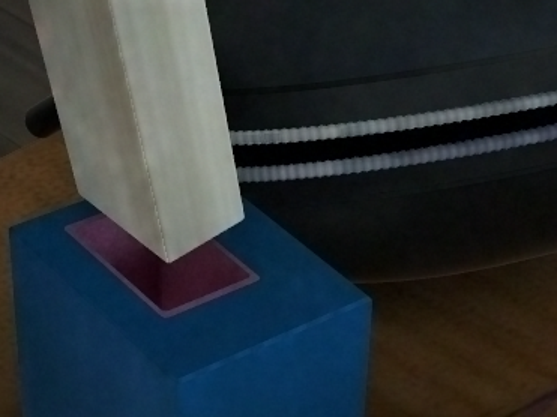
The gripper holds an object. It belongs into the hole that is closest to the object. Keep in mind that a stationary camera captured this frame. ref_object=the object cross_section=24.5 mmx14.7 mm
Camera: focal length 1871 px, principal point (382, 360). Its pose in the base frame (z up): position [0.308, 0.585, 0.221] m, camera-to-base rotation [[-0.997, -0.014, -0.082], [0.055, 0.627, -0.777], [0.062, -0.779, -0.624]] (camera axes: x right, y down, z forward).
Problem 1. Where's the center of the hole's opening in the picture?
(160, 252)
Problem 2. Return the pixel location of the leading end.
(160, 207)
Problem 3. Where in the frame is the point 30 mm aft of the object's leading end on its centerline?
(124, 44)
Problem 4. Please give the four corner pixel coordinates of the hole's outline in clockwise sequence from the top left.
(71, 229), (157, 197), (252, 276), (164, 312)
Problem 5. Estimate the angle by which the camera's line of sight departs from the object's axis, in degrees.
52.1 degrees
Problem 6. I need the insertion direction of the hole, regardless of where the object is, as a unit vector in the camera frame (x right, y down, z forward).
[-0.06, 0.78, 0.62]
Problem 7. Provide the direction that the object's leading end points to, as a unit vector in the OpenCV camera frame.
[0.09, 0.72, 0.69]
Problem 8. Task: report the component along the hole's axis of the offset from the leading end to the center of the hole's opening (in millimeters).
9 mm
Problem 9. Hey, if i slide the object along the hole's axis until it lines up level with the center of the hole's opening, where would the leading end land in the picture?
(161, 252)
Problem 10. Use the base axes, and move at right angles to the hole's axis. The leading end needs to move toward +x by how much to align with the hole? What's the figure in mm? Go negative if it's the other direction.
0
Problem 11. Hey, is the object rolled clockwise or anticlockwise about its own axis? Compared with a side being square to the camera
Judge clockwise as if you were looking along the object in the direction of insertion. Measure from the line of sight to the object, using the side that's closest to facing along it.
Anticlockwise
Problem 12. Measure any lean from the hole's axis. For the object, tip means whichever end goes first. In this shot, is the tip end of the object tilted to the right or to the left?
It's tilted to the right.
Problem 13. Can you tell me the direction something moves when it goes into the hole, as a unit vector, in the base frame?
[0.00, 0.00, -1.00]
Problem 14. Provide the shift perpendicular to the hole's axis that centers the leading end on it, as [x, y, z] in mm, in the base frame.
[0.1, 0.1, 0.0]
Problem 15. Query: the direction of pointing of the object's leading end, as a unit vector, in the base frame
[-0.16, -0.08, -0.98]
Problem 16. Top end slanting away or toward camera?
toward
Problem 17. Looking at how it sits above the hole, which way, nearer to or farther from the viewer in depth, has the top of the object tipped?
Toward the viewer
